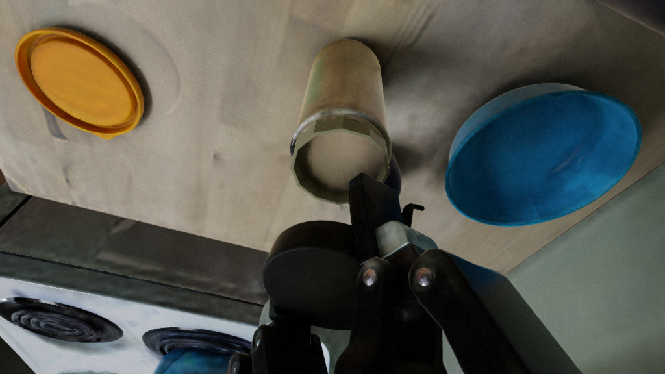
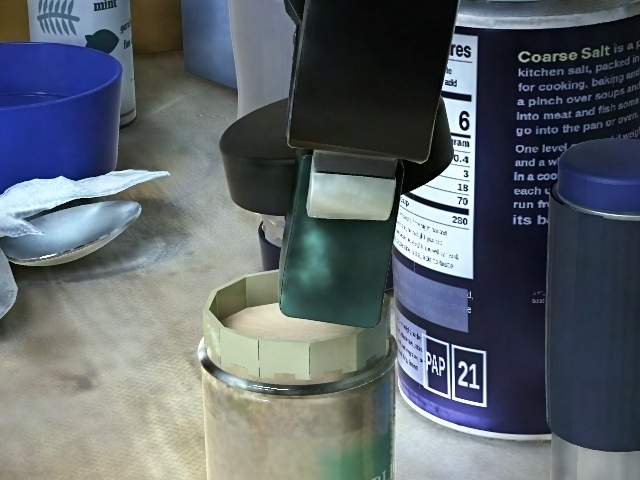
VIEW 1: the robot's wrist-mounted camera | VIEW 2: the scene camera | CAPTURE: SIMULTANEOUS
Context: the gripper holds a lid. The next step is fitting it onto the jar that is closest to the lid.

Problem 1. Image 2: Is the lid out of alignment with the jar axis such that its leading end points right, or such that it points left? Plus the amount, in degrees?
10° right

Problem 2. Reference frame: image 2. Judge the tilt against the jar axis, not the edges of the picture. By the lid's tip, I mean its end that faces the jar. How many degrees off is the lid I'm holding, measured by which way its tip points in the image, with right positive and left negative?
10°

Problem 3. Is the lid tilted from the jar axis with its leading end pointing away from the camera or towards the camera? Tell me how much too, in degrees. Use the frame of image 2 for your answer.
0°

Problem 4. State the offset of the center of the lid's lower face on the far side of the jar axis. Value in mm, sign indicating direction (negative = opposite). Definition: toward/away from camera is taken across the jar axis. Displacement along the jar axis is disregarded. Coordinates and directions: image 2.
-14.7

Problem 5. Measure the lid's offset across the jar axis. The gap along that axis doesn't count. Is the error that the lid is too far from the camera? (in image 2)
No
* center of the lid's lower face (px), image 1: (332, 265)
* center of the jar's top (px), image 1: (339, 170)
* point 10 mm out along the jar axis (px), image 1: (338, 185)
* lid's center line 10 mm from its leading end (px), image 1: (327, 286)
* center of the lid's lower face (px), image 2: (342, 173)
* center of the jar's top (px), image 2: (296, 303)
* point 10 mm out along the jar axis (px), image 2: (296, 264)
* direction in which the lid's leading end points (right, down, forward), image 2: [0.19, 0.91, 0.37]
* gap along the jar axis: 37.5 mm
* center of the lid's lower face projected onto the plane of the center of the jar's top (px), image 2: (343, 329)
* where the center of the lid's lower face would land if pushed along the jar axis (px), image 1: (337, 198)

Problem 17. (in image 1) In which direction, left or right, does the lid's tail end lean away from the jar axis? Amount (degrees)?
8° left

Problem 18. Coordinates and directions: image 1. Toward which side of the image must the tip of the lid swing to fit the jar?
Left
